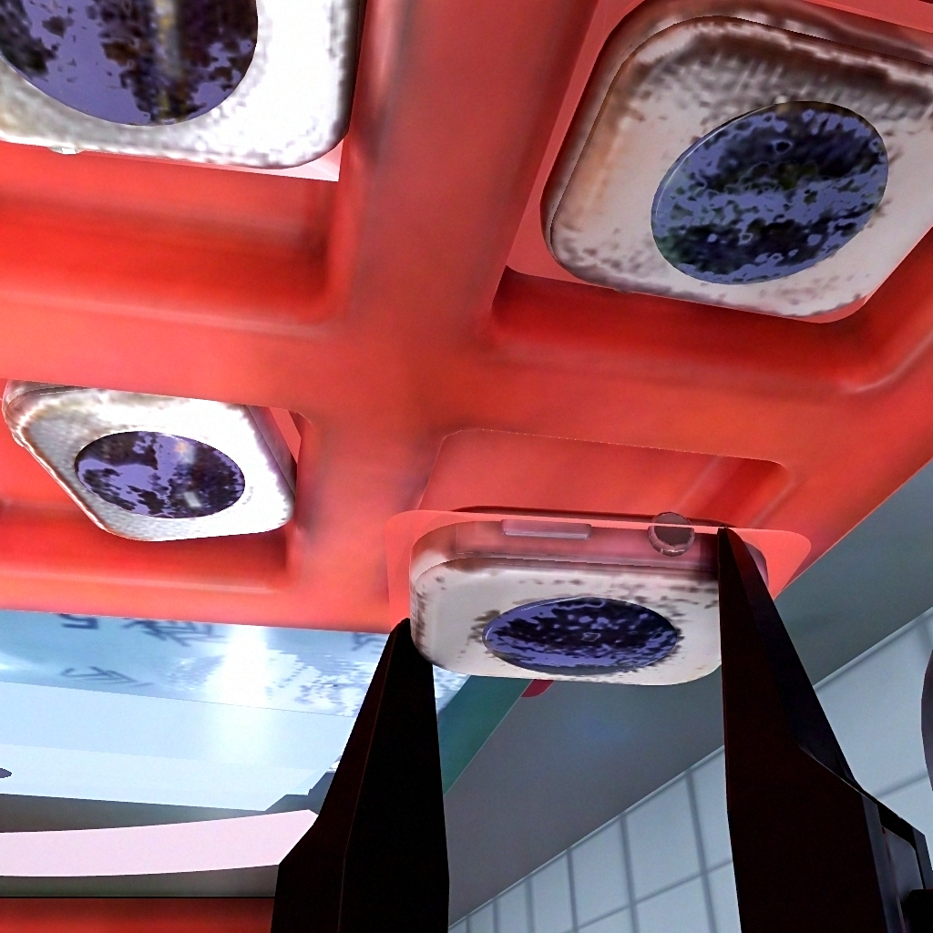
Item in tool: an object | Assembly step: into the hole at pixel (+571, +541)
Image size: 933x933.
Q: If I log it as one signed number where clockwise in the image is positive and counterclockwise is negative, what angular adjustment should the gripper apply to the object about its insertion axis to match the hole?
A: 11°

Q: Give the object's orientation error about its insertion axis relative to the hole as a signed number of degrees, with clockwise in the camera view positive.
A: -11°

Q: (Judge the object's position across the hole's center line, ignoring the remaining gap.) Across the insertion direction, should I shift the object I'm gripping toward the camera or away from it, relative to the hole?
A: I should shift it away from the camera.

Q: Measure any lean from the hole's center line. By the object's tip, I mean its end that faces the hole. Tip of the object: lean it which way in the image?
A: Left

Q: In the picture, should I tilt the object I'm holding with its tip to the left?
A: Yes

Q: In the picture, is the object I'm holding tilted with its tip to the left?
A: No
